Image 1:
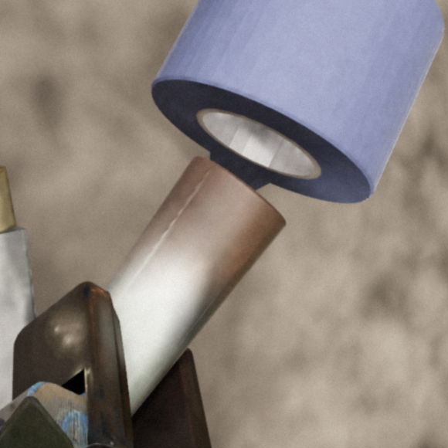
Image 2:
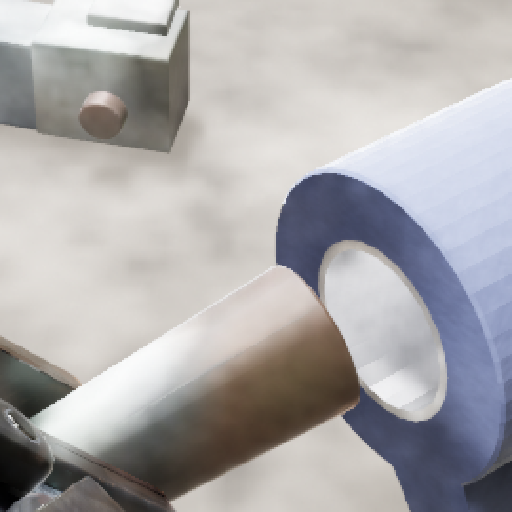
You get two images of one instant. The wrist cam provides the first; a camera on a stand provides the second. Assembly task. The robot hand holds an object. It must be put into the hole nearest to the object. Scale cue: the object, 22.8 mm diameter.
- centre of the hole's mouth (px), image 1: [257, 144]
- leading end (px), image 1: [240, 188]
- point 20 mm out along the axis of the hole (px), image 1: [214, 230]
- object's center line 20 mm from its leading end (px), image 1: [179, 270]
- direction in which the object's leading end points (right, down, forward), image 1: [0.60, -0.78, 0.15]
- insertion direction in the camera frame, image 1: [0.45, -0.85, 0.26]
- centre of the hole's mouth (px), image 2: [380, 331]
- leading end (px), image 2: [316, 335]
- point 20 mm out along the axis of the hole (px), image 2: [271, 389]
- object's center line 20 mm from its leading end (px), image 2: [196, 404]
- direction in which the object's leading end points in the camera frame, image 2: [0.85, -0.46, 0.25]
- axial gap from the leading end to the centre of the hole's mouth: 11 mm
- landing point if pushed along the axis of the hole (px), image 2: [375, 304]
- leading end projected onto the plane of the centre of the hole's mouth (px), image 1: [264, 141]
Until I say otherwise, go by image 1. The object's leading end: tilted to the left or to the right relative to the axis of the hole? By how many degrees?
10° right
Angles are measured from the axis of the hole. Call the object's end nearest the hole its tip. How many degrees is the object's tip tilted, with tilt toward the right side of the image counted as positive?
10°
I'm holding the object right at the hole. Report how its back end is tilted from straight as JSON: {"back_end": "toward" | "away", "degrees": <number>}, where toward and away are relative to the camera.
{"back_end": "away", "degrees": 6}
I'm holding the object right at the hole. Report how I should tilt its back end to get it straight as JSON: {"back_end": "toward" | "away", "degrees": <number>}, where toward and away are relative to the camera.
{"back_end": "toward", "degrees": 6}
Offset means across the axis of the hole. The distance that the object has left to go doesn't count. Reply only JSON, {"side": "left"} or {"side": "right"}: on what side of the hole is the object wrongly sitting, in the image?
{"side": "right"}
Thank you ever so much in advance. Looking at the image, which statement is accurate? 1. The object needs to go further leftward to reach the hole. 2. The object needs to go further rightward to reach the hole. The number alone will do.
1
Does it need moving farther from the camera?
Yes.
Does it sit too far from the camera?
No.
